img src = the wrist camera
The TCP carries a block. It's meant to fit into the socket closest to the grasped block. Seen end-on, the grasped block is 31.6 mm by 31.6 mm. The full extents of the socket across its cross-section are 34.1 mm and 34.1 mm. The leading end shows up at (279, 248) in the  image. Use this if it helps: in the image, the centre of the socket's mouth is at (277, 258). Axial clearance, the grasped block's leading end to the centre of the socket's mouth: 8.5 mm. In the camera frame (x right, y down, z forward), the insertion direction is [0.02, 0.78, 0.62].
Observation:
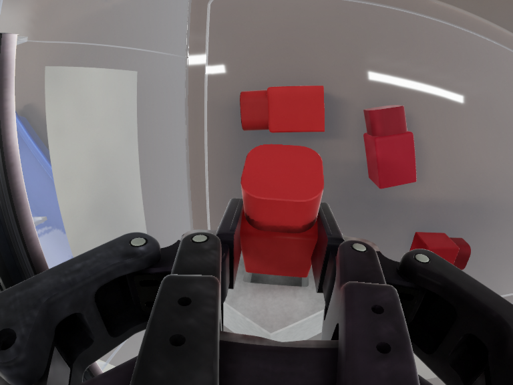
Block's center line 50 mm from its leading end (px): (282, 182)
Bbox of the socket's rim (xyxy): [242, 233, 308, 286]
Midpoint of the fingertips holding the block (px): (278, 221)
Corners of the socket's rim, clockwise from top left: (251, 233), (308, 237), (308, 286), (242, 281)
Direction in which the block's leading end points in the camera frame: [0.04, 0.67, 0.75]
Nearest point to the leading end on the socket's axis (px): (278, 249)
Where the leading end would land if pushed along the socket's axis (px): (278, 258)
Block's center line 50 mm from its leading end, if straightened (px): (283, 168)
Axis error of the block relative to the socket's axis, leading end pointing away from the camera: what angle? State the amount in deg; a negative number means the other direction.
10
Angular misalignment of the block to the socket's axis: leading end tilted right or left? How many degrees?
0°
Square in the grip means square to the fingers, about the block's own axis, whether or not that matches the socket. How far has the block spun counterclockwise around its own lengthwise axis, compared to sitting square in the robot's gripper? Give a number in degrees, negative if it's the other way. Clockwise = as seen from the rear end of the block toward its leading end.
-2
